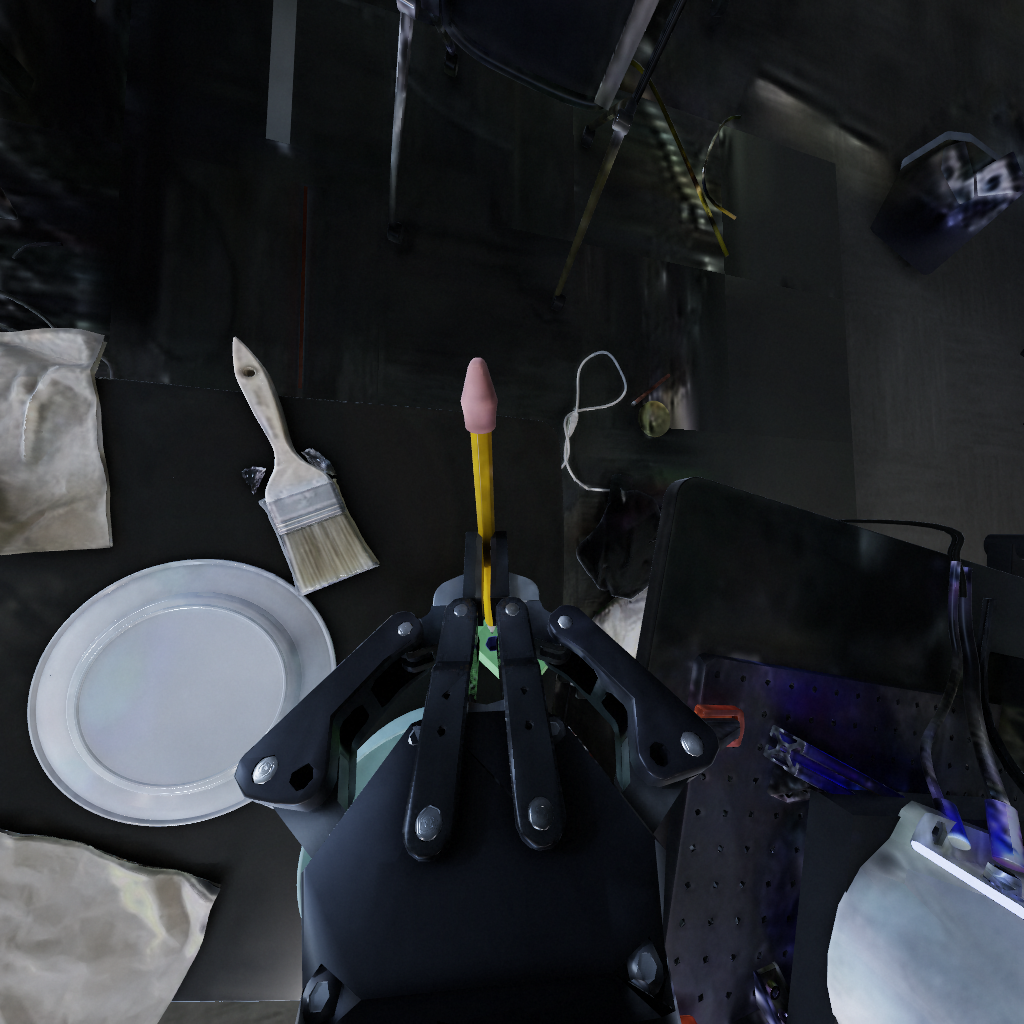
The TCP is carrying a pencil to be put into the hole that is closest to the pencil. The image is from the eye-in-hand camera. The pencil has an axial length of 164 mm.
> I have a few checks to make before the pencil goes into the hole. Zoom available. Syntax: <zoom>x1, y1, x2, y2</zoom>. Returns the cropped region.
<zoom>460, 600, 560, 700</zoom>
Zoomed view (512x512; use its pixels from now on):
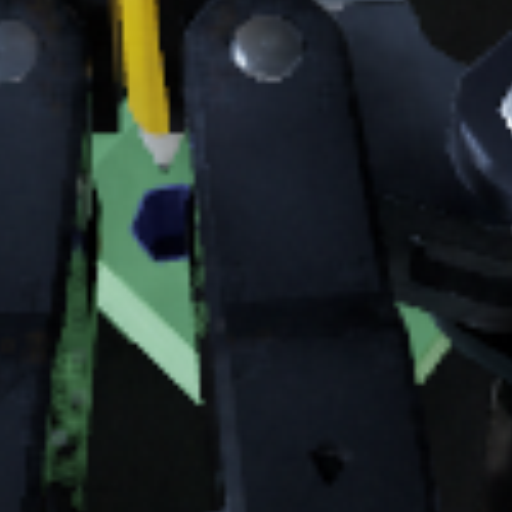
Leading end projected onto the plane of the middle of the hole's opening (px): x=170, y=222
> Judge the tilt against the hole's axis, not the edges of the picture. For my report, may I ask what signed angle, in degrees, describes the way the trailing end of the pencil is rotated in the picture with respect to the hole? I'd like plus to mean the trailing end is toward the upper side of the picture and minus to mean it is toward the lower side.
+14°
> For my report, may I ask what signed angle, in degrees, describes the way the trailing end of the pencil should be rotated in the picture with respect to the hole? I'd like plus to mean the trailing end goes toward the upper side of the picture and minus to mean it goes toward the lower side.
-14°
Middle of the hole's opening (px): x=170, y=222
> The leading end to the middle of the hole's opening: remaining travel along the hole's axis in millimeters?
Can't tell exactly from nearly end-on: roughly 17 to 43 mm. A look from the side would settle it.
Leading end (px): x=164, y=170
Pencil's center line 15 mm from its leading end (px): x=161, y=103
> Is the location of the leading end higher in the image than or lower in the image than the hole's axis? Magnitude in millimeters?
0.1 mm higher
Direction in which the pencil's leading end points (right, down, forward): [-0.01, 0.75, 0.66]
